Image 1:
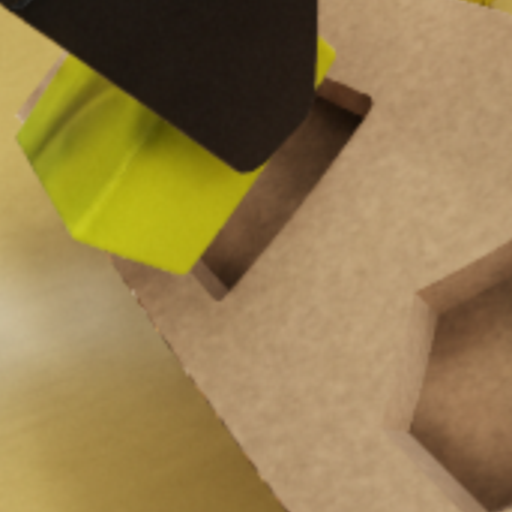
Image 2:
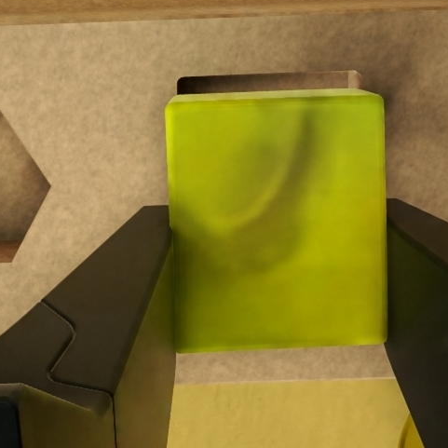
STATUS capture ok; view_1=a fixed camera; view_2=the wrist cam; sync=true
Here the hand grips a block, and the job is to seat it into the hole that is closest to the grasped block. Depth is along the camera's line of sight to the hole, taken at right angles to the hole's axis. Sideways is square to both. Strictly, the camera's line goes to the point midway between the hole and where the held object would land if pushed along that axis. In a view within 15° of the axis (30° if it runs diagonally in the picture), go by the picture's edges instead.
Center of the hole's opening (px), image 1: (240, 158)
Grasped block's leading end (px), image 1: (208, 128)
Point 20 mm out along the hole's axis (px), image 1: (151, 86)
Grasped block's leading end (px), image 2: (266, 199)
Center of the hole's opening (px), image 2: (270, 178)
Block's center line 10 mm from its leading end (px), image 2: (275, 216)
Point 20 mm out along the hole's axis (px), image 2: (287, 219)
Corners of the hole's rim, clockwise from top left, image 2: (175, 76), (363, 69), (362, 276), (182, 282)
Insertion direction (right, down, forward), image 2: [0.01, -0.17, 0.98]
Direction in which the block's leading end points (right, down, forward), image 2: [0.00, -0.10, 1.00]
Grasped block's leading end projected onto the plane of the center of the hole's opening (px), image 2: (259, 181)
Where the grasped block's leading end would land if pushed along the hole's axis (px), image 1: (248, 161)
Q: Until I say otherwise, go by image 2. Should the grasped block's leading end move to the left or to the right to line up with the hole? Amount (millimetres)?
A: 1.7 mm right
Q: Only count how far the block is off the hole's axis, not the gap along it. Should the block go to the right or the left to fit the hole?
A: It should go to the right.
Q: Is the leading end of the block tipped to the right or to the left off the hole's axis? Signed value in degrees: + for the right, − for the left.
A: -2
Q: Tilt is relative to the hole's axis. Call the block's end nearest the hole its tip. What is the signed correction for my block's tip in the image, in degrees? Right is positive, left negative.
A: 2°
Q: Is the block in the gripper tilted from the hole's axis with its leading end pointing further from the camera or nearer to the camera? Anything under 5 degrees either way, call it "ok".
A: ok
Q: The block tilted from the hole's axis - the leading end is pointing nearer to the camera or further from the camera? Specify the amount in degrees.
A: 4 degrees further
